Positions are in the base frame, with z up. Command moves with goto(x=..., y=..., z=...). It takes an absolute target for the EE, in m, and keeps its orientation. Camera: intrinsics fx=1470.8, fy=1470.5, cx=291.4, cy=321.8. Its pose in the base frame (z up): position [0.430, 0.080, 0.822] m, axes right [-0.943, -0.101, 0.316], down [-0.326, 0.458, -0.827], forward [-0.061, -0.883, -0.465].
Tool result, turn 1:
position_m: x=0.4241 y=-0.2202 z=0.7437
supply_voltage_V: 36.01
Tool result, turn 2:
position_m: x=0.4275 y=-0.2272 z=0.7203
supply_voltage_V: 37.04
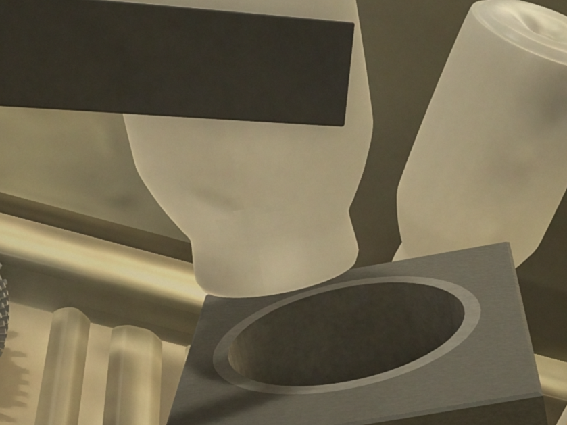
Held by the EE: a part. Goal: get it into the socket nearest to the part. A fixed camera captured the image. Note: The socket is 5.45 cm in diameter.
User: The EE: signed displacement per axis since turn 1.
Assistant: x=0.0034 y=-0.0070 z=-0.0234
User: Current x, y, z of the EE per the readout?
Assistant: x=0.4275 y=-0.2272 z=0.7203
